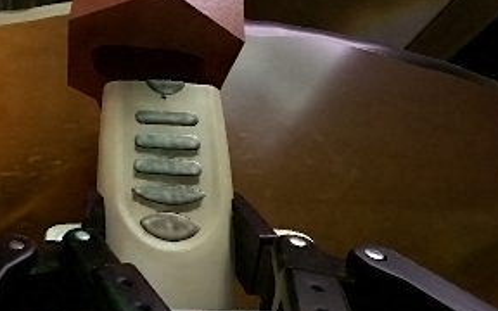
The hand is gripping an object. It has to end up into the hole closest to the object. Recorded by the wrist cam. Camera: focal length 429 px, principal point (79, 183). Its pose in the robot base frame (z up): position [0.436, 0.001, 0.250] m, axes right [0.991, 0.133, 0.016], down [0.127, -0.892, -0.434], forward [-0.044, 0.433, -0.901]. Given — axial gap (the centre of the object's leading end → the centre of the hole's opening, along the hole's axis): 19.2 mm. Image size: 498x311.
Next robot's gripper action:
Swing the object's back end 5° left and 4° to the near side, pivoting on its leading end. Move the object 6.1 mm left and 5.2 mm to the far side. Then guide it straight in.
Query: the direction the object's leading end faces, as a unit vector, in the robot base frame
[-0.09, 0.99, 0.05]
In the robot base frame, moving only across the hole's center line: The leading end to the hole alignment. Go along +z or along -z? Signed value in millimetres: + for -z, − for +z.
5.9
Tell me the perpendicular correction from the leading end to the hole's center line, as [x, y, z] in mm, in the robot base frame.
[-5.4, 0.0, -5.9]
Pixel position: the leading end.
(158, 93)
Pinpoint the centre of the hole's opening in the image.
(147, 66)
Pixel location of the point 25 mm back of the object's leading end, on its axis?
(160, 145)
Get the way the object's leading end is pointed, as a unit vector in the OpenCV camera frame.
[0.04, -0.92, 0.39]
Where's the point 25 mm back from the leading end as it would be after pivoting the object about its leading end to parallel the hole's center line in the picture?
(155, 143)
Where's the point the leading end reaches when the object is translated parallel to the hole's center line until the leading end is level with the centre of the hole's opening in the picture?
(161, 59)
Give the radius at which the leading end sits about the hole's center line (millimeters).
8.0
